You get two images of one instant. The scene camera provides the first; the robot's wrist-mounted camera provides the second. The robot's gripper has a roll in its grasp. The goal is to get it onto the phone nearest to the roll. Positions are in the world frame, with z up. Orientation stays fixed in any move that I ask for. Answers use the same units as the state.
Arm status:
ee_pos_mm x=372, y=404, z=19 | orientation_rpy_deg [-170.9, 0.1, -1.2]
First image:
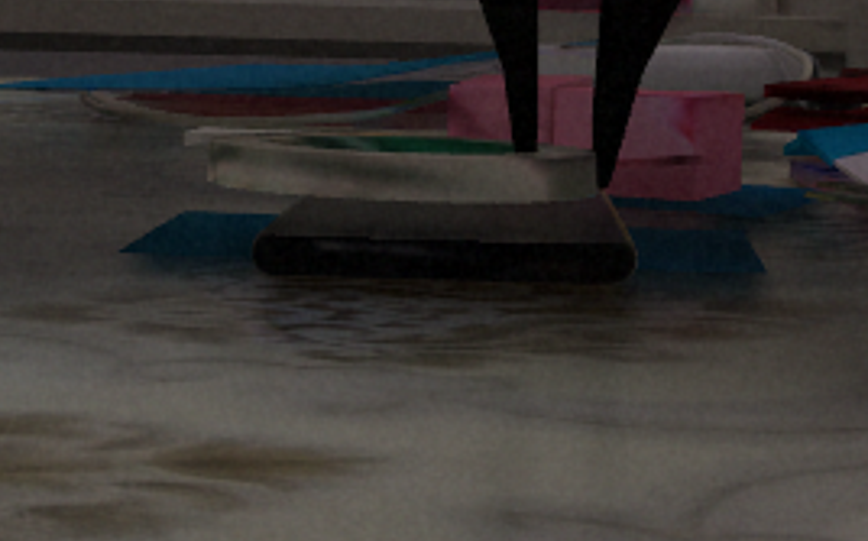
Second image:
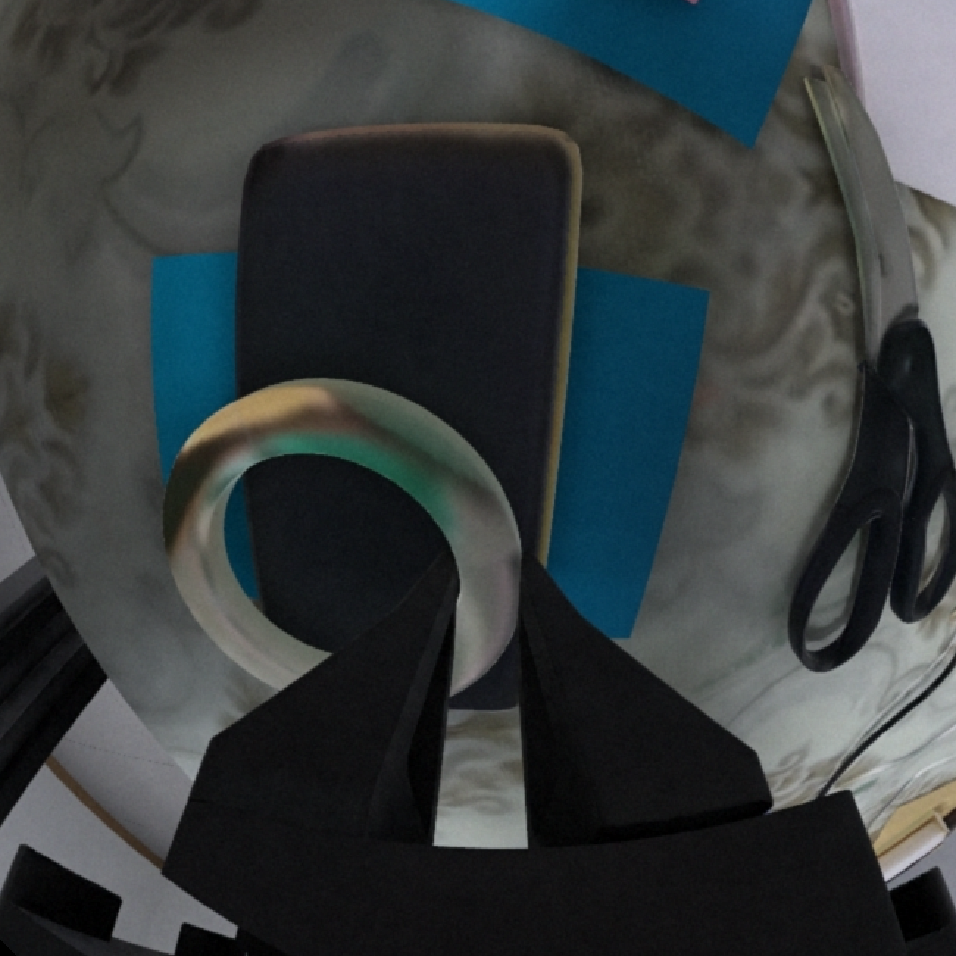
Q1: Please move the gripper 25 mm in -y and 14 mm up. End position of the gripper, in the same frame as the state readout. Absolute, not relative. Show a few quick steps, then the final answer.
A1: Now at x=372, y=404, z=19
Move by x=0, y=-25, z=14
x: 372 + 0 = 372
y: 404 - 25 = 379
z: 19 + 14 = 33
Answer: x=372, y=379, z=33
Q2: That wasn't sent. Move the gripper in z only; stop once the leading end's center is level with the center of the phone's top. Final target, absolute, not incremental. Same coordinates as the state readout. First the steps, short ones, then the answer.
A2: Now at x=372, y=404, z=19
Move by x=0, y=0, z=-6
x: 372 + 0 = 372
y: 404 + 0 = 404
z: 19 - 6 = 13
Answer: x=372, y=404, z=13
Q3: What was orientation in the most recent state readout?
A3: [-170.9, 0.1, -1.2]
